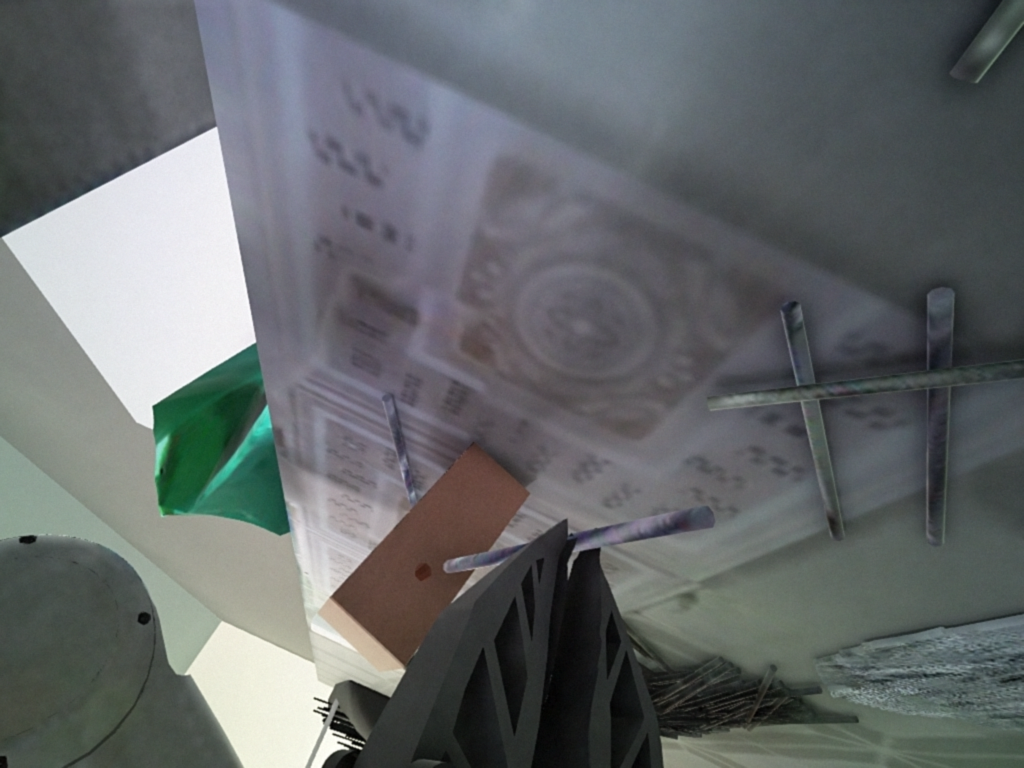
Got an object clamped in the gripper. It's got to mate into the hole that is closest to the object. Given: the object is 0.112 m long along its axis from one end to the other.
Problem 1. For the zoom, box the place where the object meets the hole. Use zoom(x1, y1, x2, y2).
zoom(390, 520, 500, 630)
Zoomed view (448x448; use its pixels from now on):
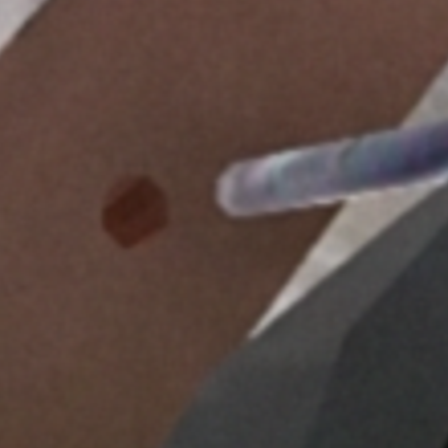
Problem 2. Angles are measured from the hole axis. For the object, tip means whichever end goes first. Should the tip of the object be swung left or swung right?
It should be swung right.
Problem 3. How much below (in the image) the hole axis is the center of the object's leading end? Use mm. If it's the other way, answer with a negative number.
2
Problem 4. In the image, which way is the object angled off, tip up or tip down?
Tip up
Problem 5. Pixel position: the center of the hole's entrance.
(135,211)
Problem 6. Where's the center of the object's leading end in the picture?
(239,190)
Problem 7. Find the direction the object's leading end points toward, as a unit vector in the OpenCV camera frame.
[-0.57, 0.37, 0.73]
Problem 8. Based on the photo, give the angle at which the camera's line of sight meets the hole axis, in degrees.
18°
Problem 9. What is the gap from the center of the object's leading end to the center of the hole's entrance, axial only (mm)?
21 mm
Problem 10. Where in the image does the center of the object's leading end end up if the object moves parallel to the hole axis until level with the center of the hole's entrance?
(173,232)
